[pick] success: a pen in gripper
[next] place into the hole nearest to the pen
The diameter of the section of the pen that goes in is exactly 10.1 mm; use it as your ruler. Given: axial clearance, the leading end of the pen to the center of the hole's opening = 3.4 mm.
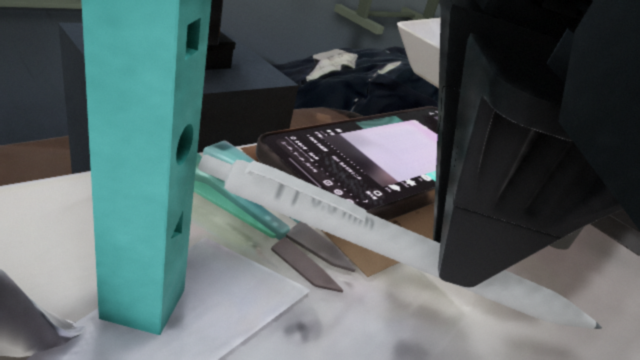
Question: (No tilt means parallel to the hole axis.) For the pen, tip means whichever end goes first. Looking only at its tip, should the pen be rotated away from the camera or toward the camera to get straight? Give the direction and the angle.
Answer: Away from the camera, 8.8°

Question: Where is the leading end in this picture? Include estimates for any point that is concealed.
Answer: (200, 161)

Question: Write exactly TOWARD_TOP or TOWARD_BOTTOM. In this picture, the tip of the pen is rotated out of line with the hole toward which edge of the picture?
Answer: TOWARD_TOP

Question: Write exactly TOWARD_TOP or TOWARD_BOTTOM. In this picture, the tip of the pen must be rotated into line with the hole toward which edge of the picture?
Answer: TOWARD_BOTTOM

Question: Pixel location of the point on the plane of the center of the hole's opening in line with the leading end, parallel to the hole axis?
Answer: (189, 158)

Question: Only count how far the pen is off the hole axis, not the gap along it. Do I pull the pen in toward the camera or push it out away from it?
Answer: Pull it in toward the camera, 7.4 mm.

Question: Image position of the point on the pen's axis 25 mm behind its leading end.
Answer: (280, 195)

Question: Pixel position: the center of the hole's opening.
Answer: (185, 144)

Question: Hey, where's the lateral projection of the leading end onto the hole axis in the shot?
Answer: (197, 147)

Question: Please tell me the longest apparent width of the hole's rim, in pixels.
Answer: 43

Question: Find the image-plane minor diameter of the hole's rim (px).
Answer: 13

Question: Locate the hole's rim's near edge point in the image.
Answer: (178, 142)

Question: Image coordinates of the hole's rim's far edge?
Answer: (191, 146)
